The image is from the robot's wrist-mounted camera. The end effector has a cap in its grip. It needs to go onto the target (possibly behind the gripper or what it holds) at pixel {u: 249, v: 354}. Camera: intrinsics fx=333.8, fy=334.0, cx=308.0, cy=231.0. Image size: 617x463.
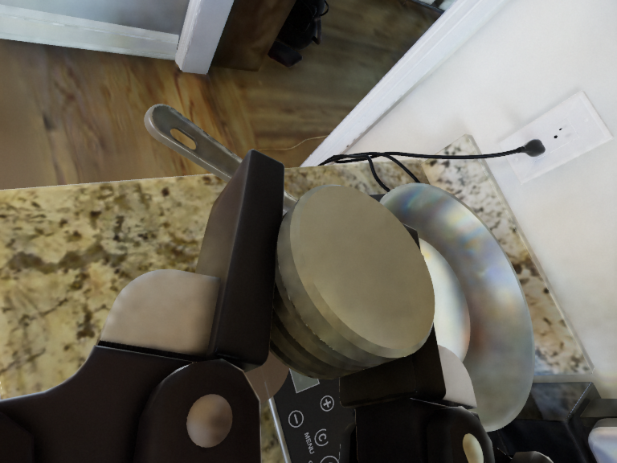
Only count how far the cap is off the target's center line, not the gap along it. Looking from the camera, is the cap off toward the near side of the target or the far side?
Far side
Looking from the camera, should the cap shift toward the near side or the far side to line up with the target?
Near side
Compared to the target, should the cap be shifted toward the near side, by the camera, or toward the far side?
Toward the near side, 2.2 mm.
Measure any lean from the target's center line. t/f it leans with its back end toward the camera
false
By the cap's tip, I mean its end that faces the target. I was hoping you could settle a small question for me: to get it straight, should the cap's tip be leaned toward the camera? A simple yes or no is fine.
No
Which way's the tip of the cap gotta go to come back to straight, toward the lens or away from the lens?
Away
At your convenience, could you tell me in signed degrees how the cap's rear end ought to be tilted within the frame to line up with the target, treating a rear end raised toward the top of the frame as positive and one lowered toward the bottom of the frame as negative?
-7°
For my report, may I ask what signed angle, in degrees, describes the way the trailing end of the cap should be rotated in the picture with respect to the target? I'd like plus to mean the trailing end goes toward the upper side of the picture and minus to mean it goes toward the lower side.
-7°
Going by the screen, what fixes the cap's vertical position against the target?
Bring it lower
